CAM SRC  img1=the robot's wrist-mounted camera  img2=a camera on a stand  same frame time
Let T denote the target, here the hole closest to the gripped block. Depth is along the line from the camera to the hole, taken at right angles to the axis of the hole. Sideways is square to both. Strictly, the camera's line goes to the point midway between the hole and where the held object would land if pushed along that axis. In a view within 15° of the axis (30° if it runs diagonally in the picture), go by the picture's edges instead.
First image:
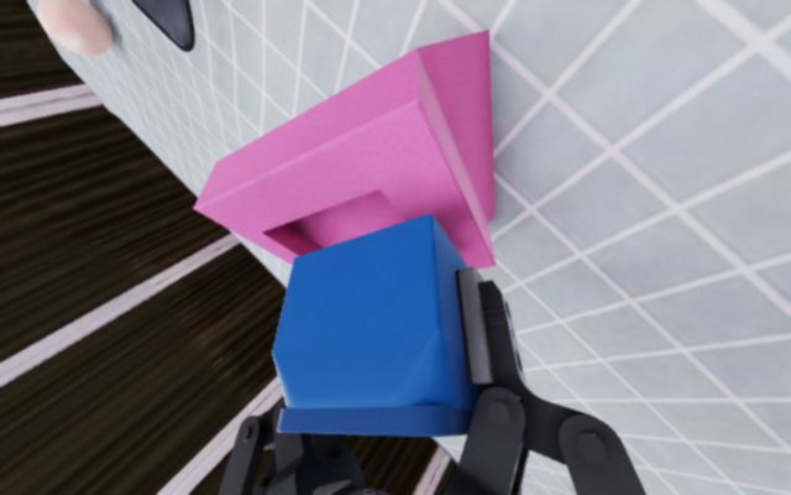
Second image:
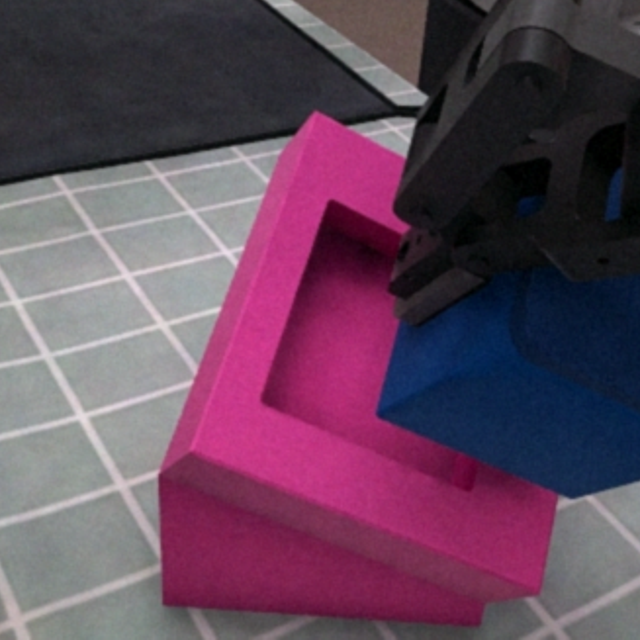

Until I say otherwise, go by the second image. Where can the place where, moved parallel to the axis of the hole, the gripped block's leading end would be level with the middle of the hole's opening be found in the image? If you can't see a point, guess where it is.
(465, 372)
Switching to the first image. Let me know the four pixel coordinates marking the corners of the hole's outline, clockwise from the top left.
(261, 232), (379, 188), (439, 262), (344, 283)
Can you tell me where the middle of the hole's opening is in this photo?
(357, 248)
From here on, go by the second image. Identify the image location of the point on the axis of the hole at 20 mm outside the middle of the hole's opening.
(432, 321)
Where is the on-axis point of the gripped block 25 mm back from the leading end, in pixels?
(552, 327)
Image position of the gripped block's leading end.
(499, 355)
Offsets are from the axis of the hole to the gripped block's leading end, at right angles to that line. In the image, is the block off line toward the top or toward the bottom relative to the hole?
Toward the bottom
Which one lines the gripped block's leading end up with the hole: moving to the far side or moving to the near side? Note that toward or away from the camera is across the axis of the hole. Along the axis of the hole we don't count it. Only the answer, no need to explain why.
near side
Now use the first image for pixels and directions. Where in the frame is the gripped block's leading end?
(394, 272)
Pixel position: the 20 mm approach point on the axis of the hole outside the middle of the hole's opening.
(353, 284)
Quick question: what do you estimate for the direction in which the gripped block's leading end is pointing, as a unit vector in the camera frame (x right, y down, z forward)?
[0.01, -0.85, 0.53]
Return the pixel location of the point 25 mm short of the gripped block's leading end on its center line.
(393, 327)
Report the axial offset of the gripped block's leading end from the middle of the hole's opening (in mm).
18.5
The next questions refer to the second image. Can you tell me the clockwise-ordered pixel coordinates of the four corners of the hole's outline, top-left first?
(329, 197), (517, 292), (471, 494), (258, 402)
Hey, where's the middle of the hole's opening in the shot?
(399, 342)
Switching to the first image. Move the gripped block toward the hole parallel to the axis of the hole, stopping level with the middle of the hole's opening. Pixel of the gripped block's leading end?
(394, 237)
